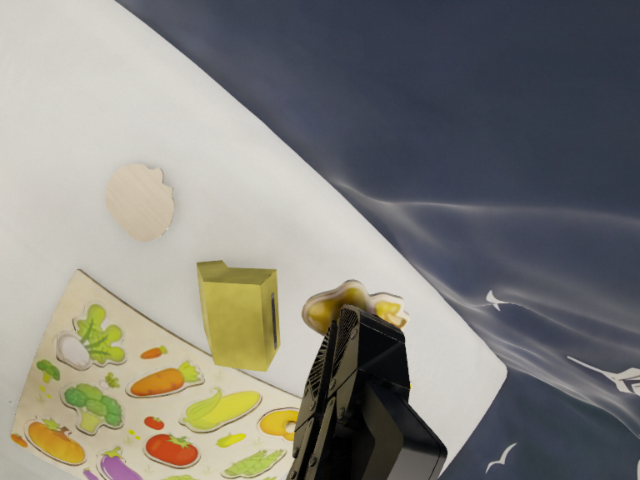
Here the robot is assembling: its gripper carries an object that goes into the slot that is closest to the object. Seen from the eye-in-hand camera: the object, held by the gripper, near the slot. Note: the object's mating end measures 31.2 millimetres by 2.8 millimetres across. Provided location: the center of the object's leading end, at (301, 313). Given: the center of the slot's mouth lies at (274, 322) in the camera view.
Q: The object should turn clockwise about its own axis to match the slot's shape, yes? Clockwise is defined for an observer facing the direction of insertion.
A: Yes

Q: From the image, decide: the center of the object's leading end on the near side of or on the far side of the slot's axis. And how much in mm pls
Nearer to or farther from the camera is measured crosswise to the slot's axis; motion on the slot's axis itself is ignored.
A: Hard to tell from this view: somewhere between 18.0 mm to the near side and 6.0 mm to the near side. A closer look or another angle would help.

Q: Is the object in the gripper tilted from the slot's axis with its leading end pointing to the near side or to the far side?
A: Far side

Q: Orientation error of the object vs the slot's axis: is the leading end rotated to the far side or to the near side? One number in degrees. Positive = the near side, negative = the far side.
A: -2.4

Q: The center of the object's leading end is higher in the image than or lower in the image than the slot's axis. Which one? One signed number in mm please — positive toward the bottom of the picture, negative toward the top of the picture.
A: -6.5

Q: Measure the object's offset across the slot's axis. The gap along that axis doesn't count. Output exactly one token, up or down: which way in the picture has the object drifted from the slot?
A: up

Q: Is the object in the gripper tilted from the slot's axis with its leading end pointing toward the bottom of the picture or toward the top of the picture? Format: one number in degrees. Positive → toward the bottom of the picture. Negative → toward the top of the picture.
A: -0.5
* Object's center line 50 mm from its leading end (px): (381, 316)
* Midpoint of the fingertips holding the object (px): (354, 323)
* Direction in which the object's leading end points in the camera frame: [-0.99, 0.00, 0.16]
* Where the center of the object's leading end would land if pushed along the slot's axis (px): (271, 312)
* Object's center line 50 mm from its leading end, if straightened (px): (381, 315)
